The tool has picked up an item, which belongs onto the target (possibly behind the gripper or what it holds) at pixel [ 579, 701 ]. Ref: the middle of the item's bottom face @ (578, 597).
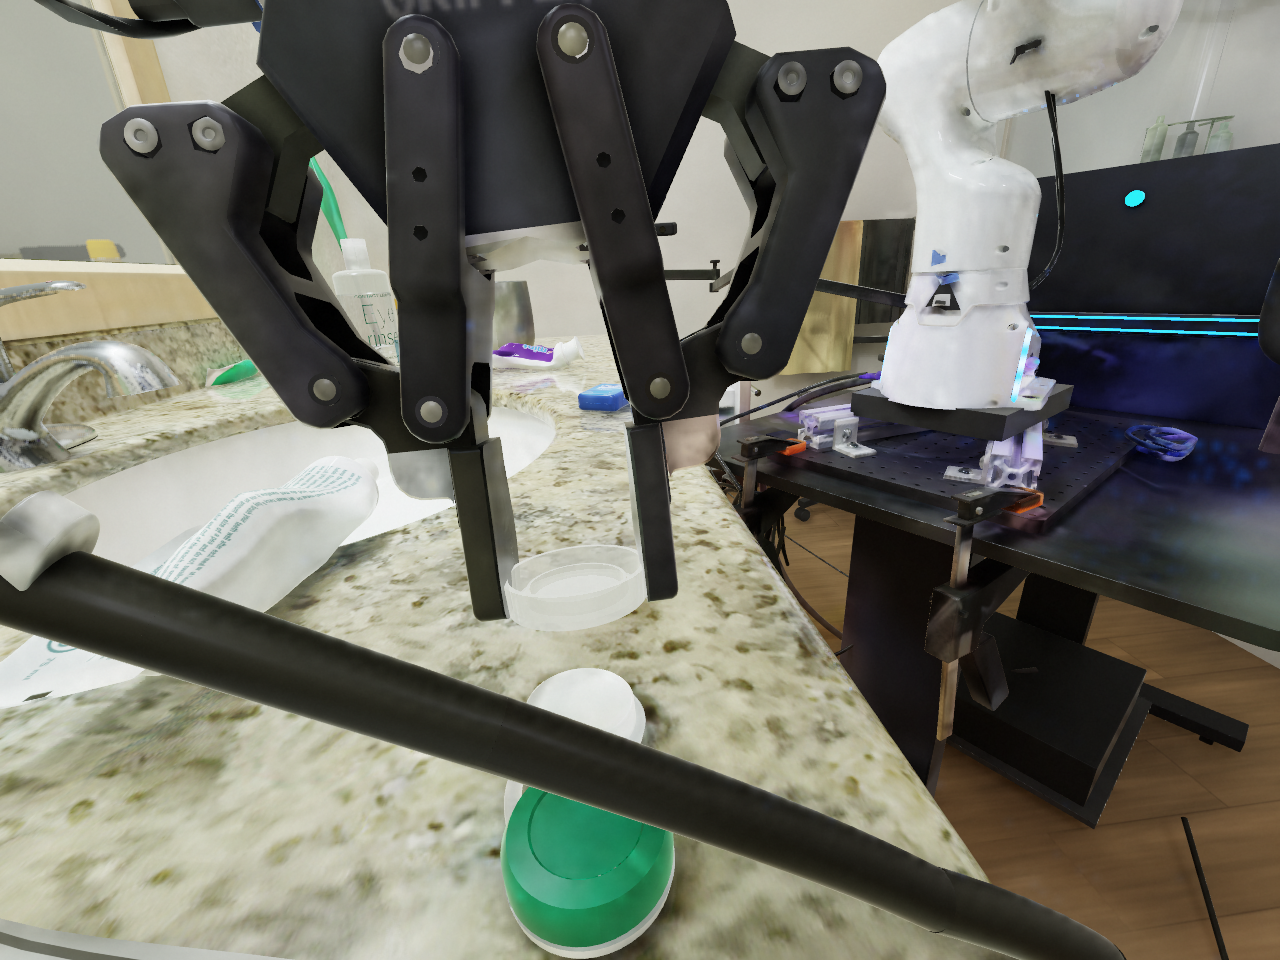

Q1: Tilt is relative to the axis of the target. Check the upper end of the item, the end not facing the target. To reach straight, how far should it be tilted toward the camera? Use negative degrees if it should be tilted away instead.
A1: 9.6°
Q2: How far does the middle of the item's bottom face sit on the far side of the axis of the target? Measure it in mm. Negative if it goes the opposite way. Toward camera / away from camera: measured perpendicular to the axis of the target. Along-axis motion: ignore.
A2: -2.4
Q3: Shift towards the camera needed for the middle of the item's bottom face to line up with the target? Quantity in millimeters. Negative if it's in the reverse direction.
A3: -2.4
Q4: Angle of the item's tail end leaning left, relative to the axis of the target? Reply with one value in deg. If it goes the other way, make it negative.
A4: 1.2
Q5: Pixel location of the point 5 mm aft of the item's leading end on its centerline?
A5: (576, 576)
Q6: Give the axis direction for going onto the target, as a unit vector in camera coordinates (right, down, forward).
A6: [0.04, 0.93, 0.35]
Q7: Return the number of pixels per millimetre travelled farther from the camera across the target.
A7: 2.9
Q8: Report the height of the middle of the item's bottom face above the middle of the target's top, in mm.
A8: 31.2
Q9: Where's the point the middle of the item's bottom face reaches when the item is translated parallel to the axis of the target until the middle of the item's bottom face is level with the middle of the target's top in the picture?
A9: (589, 706)
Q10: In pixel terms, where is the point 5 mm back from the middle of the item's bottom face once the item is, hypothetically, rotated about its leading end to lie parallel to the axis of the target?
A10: (576, 578)
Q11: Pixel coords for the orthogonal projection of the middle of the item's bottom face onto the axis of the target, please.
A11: (568, 593)
